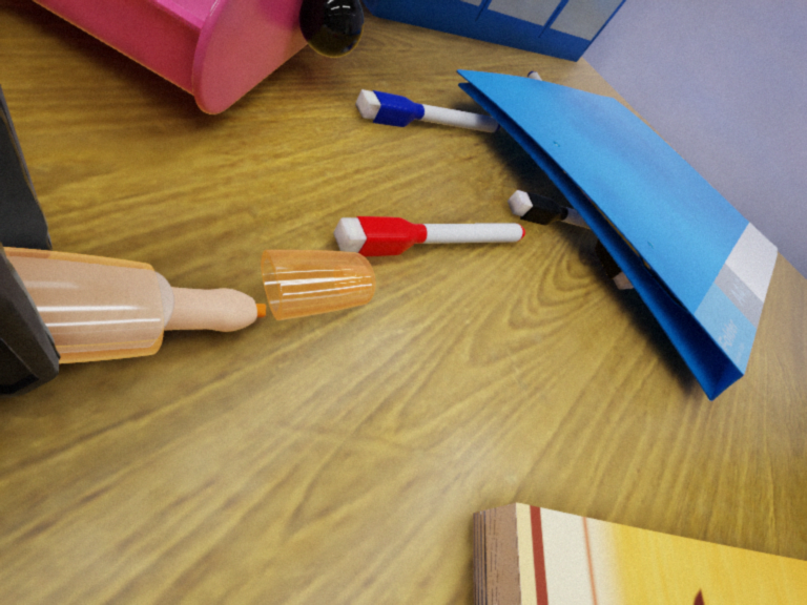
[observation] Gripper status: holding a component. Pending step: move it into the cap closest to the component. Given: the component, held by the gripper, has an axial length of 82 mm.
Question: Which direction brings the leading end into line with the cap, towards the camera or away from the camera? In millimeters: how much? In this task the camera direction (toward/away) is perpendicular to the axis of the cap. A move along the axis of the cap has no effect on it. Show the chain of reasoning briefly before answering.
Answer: Leading end at (266, 310), cap at (271, 284)
Gap along the axis ≈ 3.0 mm
Pushed straight in, it lands at (276, 309)
Its miss has a component of 2.2 px towards the camera
Scale that way ≈ 0.94 px/mm
Offset = 2.2 / 0.94 = 2.3 mm
So: away, 2.3 mm
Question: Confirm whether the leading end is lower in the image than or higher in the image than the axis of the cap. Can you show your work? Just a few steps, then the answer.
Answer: Leading end at (266, 310), cap at (271, 284)
Gap along the axis ≈ 3.0 mm
Pushed straight in, it lands at (276, 309)
Its miss has a component of 25.4 px down in the image
Scale that way ≈ 3.05 px/mm
Offset = 25.4 / 3.05 = 8.3 mm
So: lower
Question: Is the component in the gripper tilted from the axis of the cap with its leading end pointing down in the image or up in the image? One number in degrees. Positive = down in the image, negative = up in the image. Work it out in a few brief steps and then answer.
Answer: Leading end at (266, 310)
50 mm back along its center line: (70, 306)
If it were straight, that would be at (68, 333)
The difference has a component of 26.5 px up in the image
At about 4.13 px/mm, that's 26.5 / 4.13 = 6.4 mm
Its back end leans asin(6.4 / 50) = 7° that way, so its leading end points down in the image
So: 7
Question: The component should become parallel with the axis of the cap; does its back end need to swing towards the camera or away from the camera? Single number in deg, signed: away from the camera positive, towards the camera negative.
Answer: 15
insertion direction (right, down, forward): [0.82, -0.10, 0.56]
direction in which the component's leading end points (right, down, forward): [0.66, 0.03, 0.75]
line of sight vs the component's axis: 59°
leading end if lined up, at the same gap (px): (261, 285)
